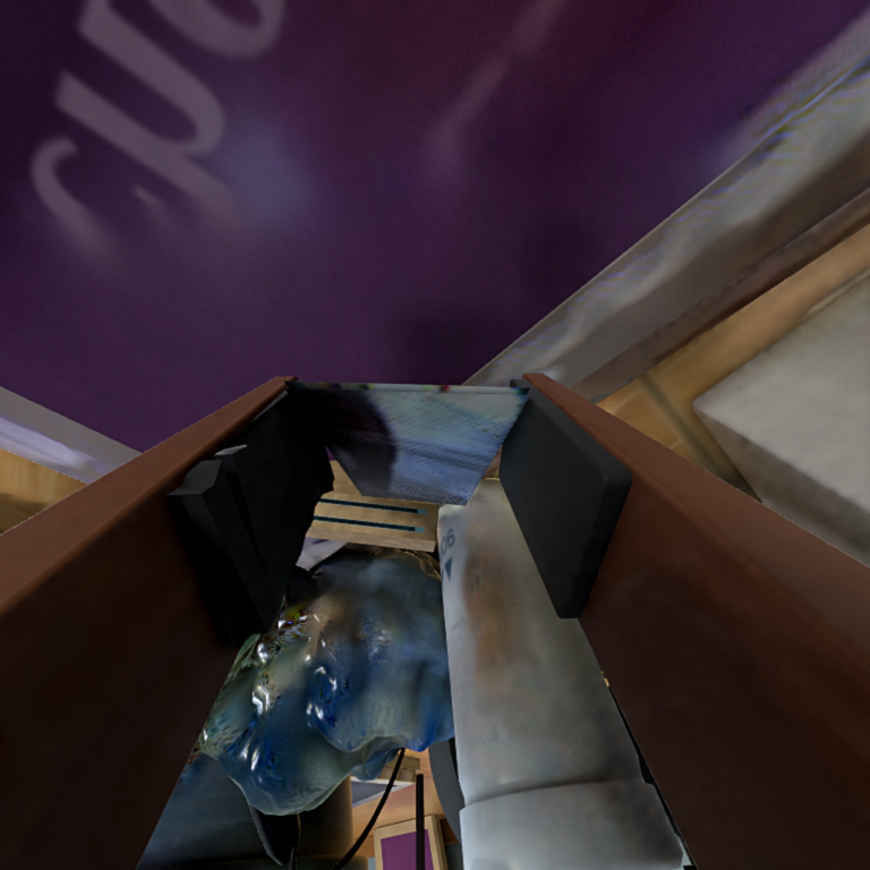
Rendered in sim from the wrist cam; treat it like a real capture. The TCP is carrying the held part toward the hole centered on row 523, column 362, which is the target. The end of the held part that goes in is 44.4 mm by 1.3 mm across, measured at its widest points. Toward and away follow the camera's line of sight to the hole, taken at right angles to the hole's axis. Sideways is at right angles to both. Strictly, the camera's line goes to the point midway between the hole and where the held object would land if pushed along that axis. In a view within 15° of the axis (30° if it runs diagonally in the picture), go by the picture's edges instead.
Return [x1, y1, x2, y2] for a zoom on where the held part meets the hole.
[270, 270, 580, 580]
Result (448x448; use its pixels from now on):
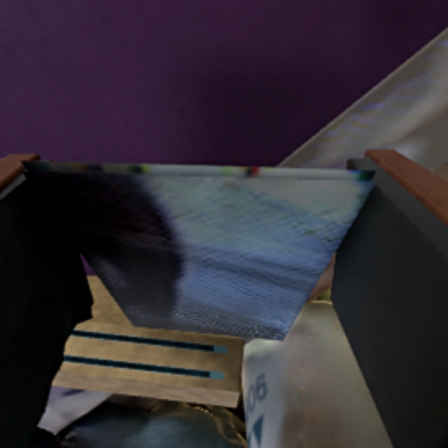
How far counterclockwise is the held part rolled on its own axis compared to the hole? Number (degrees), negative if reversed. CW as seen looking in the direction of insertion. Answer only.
2
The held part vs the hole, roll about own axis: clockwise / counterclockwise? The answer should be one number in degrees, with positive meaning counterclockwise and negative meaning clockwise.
2
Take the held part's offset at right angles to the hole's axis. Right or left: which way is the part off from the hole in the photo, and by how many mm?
Right, 23.5 mm
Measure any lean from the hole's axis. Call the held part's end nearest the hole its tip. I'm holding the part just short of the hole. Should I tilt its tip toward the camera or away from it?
Toward the camera.
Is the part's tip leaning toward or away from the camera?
It's leaning away from the camera.
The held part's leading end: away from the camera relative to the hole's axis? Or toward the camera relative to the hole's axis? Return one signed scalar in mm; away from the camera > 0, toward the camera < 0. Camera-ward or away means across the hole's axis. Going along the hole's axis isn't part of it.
0.1
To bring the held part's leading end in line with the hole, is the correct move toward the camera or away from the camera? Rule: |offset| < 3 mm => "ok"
ok
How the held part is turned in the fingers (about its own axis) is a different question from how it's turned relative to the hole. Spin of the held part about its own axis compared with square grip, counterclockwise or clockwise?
clockwise
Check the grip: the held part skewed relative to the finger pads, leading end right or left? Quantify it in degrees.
1 degree left
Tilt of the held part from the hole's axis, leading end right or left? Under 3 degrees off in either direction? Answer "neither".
neither
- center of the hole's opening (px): (133, 366)
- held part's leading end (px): (208, 332)
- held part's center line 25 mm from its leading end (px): (207, 311)
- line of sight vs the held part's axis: 12 degrees
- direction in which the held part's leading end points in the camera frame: [-0.05, 0.41, 0.91]
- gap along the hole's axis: 3.4 mm
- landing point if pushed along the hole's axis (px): (209, 336)
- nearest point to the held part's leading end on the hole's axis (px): (131, 363)
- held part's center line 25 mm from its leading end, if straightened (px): (207, 301)
